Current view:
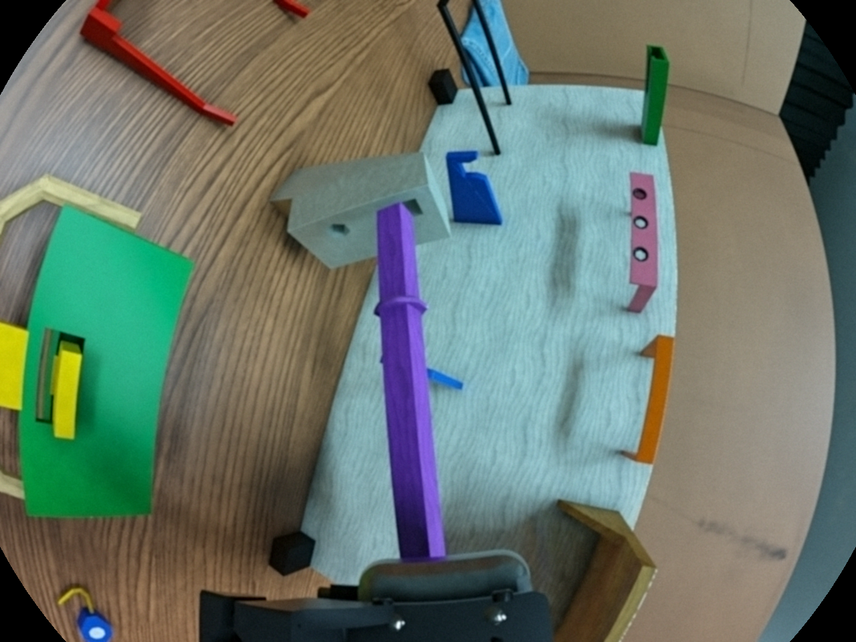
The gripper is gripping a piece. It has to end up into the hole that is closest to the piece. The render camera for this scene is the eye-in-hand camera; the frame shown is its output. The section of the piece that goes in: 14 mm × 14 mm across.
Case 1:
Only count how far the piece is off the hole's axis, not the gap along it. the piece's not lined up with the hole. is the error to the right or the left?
to the left
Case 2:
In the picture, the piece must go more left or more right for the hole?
More right
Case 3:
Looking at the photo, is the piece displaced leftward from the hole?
Yes
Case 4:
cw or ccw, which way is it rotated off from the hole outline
ccw
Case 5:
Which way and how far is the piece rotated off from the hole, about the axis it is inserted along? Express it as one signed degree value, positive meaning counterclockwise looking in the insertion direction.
+8°
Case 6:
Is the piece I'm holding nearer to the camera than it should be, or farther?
It's nearer than it should be.
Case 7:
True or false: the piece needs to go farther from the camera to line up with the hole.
True
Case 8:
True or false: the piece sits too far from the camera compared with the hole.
False
